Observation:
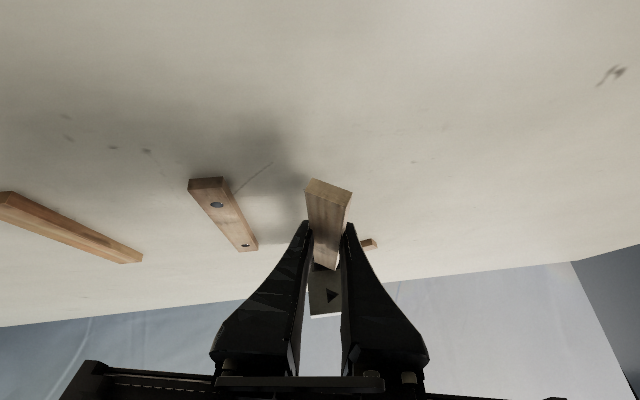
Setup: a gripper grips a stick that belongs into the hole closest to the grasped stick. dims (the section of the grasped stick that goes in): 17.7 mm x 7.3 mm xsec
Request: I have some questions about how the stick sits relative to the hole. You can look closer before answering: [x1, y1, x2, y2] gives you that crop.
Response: [270, 200, 370, 300]
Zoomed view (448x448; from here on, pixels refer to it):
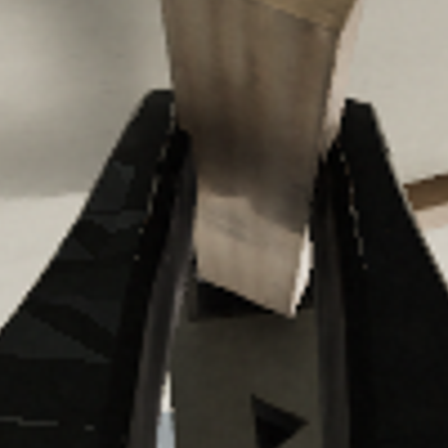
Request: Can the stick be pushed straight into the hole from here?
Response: Not yet. Roll the stick 31° anticlockwise, as seen from its tail end. Then push it straight in.
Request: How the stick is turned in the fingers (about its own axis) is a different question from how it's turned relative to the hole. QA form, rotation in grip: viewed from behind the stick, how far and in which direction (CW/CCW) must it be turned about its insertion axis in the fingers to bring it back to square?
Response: 21° CCW
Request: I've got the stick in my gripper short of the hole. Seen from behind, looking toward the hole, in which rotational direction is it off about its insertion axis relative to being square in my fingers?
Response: Clockwise
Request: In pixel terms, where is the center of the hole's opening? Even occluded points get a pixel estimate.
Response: (254, 279)
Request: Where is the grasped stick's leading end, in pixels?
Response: (252, 278)
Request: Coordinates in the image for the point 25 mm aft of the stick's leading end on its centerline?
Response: (253, 237)
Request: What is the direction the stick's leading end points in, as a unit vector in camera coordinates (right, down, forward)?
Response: [0.01, 0.47, 0.88]
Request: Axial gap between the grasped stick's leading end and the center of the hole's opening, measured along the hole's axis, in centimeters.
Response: Hard to tell from nearly end-on: probably 0.00 to 1.80 cm. A look from the side would settle it.
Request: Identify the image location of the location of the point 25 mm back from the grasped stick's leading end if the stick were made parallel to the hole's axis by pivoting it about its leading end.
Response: (256, 237)
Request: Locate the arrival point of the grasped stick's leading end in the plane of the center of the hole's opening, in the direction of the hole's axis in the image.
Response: (252, 279)
